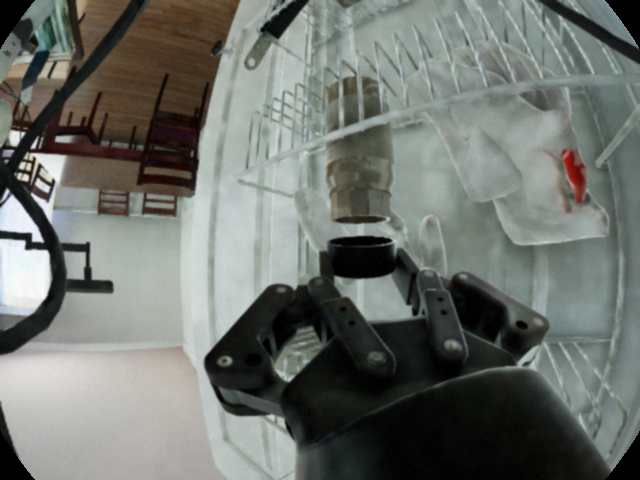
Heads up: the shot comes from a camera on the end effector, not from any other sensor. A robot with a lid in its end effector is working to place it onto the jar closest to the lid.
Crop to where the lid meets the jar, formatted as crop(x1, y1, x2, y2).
crop(310, 200, 420, 310)
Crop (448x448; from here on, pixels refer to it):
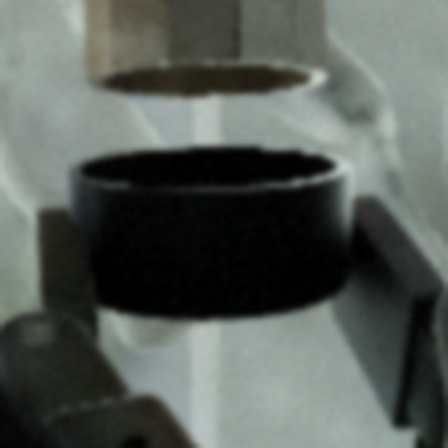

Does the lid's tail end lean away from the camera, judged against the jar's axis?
yes

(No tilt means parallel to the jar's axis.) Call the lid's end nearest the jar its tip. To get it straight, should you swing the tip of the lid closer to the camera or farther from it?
farther

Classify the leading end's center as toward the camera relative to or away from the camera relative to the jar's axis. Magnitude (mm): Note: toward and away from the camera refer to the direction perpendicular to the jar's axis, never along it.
Unclear from this view: probably between 18.0 mm toward and 2.0 mm away. I'd look again from closer, or from another side.
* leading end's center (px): [208, 165]
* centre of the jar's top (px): [207, 82]
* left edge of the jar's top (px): [85, 85]
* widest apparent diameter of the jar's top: 240 px
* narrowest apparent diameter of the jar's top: 34 px
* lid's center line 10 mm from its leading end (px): [209, 228]
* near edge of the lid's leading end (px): [209, 191]
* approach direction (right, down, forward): [0.00, -1.00, 0.07]
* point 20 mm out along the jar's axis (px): [208, 208]
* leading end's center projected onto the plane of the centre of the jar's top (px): [207, 80]
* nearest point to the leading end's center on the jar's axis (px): [208, 166]
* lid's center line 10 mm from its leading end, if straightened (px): [209, 229]
